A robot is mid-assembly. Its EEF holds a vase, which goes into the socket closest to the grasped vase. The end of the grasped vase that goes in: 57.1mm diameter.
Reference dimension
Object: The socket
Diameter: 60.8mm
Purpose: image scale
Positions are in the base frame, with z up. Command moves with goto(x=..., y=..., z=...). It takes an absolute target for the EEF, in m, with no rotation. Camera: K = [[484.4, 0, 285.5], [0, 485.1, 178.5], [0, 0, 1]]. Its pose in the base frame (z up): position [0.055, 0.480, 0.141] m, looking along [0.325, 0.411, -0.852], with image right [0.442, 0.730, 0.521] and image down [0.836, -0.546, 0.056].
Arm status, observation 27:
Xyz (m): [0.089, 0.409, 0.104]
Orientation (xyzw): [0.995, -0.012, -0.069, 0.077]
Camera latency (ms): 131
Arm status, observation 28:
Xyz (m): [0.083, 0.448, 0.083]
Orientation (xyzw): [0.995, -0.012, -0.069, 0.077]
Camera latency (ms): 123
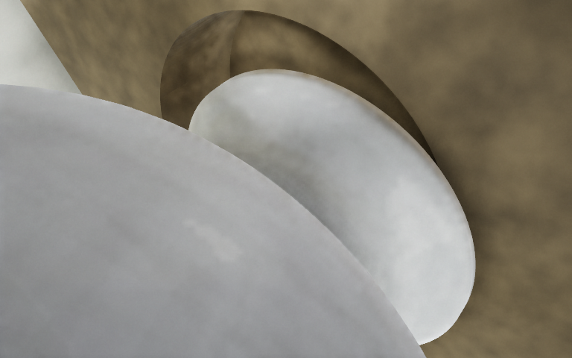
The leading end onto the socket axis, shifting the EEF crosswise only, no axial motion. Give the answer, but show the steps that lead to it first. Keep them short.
Now at [0.083, 0.448, 0.083]
Move by [-0.001, -0.004, -0.014]
x: 0.083 - 0.001 = 0.082
y: 0.448 - 0.004 = 0.444
z: 0.083 - 0.014 = 0.069
=> goto(x=0.082, y=0.444, z=0.069)
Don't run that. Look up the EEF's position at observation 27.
[0.089, 0.409, 0.104]
